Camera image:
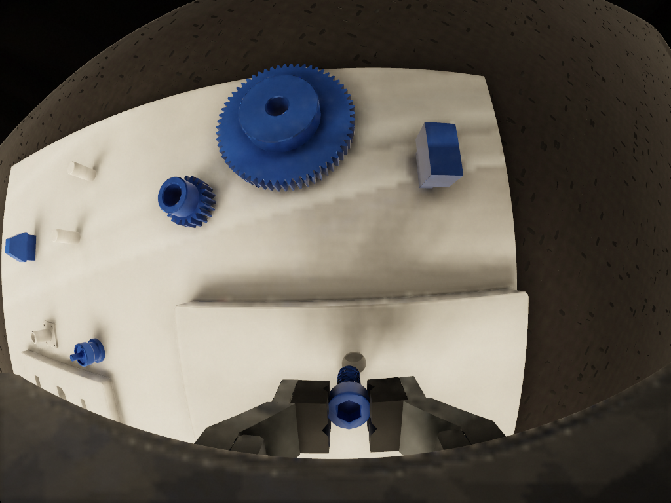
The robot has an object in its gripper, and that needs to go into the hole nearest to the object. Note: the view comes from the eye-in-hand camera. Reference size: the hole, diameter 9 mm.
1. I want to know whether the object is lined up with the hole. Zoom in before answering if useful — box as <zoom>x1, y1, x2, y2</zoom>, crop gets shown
<zoom>280, 330, 380, 430</zoom>
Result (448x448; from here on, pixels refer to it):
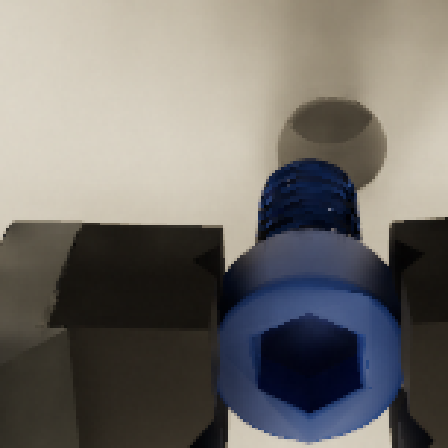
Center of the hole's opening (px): (332, 147)
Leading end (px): (308, 201)
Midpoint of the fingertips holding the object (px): (307, 298)
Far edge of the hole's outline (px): (334, 196)
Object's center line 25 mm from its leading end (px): (308, 339)
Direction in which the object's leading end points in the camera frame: [0.04, 0.04, 1.00]
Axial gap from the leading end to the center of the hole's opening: 1.8 mm
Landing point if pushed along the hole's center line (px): (308, 193)
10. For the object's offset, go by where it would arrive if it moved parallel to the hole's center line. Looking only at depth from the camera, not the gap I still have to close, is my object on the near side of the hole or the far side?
It's on the far side.
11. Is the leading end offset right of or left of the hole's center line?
Left
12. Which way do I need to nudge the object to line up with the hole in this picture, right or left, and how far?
Right, 2.2 mm
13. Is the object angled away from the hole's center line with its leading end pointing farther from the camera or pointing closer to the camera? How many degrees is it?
Closer, 1 degree
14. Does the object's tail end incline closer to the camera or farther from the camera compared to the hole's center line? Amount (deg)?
Farther, 1 degree
